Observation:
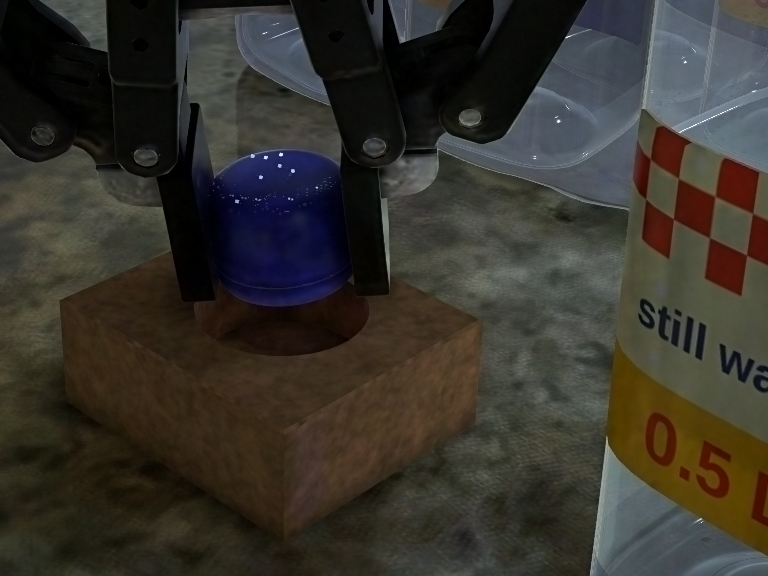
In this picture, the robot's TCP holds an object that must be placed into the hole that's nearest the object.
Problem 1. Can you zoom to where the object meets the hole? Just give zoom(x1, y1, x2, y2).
zoom(100, 140, 410, 450)
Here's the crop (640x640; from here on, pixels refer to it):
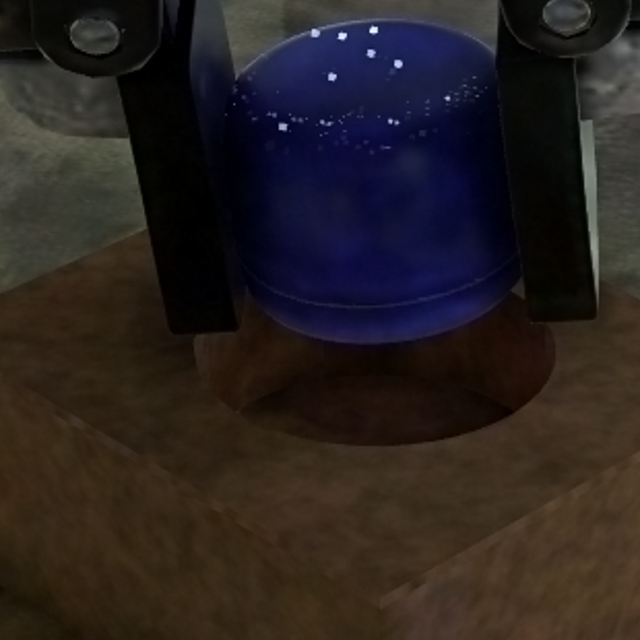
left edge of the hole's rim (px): (192, 346)
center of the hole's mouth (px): (374, 347)
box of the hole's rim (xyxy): [193, 259, 556, 446]
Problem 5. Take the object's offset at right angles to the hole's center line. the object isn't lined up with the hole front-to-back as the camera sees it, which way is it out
back, away from the camera
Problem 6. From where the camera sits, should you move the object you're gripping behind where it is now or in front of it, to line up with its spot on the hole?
In front
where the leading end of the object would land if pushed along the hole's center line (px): (388, 314)
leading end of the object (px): (388, 274)
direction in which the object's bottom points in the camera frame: [0.06, 0.85, 0.52]
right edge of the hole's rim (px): (556, 348)
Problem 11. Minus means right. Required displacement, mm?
1.3 mm
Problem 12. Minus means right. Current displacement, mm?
-1.3 mm
